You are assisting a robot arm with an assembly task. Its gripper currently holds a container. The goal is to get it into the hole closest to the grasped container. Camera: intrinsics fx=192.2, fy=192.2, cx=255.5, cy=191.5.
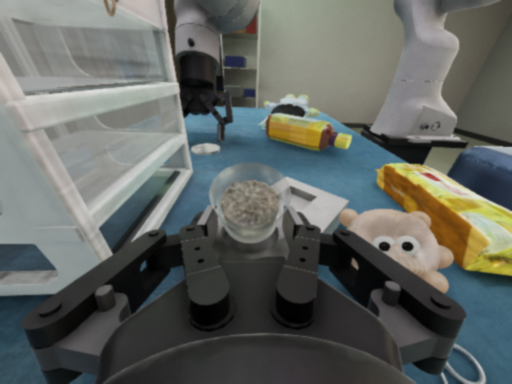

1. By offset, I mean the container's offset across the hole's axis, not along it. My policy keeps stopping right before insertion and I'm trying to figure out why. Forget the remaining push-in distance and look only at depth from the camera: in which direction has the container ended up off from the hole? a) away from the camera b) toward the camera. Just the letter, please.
a

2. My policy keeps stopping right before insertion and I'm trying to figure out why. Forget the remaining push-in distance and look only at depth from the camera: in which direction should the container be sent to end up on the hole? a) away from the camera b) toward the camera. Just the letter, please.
b

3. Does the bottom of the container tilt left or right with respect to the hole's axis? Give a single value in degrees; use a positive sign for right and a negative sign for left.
0.2

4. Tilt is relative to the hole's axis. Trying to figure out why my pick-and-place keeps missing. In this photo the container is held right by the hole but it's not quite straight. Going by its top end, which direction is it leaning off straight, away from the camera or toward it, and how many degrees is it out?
Toward the camera, 19.3°

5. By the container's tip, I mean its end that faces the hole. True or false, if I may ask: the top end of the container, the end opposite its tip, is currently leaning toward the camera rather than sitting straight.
True
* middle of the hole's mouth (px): (250, 230)
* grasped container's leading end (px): (250, 218)
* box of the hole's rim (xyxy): [221, 213, 278, 253]
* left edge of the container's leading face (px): (223, 218)
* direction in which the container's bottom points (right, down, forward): [-0.03, 0.63, 0.77]
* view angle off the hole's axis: 47.0°
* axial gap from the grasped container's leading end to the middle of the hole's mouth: 8 mm
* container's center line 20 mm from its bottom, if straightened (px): (250, 200)
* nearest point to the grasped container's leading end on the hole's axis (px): (250, 223)
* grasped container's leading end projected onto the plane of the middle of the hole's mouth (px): (250, 226)
